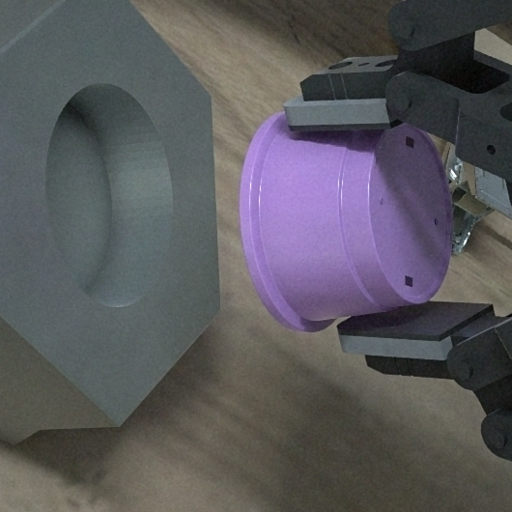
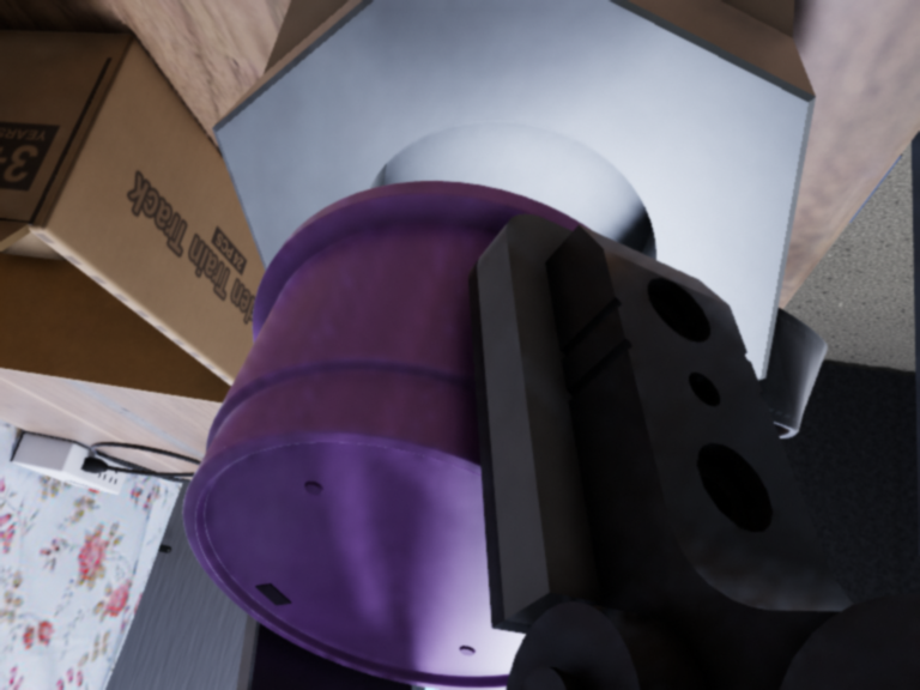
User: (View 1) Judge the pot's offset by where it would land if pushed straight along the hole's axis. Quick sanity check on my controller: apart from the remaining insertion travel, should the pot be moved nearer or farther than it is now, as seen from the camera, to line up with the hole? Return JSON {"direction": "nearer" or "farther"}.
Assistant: {"direction": "nearer"}
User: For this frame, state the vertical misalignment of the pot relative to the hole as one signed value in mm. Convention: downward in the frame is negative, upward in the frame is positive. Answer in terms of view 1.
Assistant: -11.5 mm
